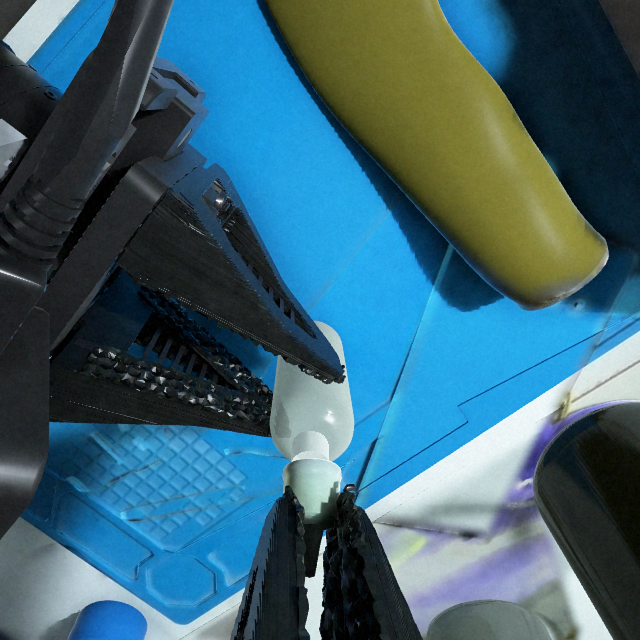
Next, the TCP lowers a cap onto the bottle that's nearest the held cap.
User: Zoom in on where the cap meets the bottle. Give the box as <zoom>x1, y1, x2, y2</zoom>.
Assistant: <zoom>230, 330, 520, 620</zoom>
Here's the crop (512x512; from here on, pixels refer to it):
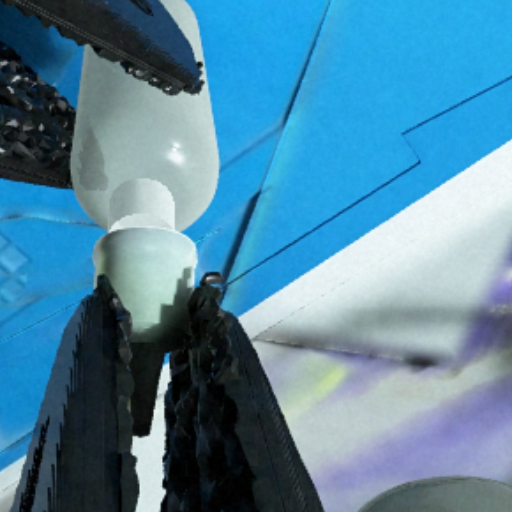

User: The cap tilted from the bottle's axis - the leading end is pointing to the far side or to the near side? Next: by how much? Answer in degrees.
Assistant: 25 deg to the near side

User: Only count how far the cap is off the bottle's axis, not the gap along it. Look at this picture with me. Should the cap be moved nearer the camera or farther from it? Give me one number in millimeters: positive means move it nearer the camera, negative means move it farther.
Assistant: -7.0 mm

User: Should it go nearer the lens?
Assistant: No
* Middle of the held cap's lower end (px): (144, 250)
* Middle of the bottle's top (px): (141, 241)
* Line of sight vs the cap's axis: 65 deg
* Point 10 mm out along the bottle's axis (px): (141, 287)
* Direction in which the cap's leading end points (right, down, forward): [0.01, -0.73, 0.68]
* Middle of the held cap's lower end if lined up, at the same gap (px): (141, 289)
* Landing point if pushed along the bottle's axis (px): (144, 204)
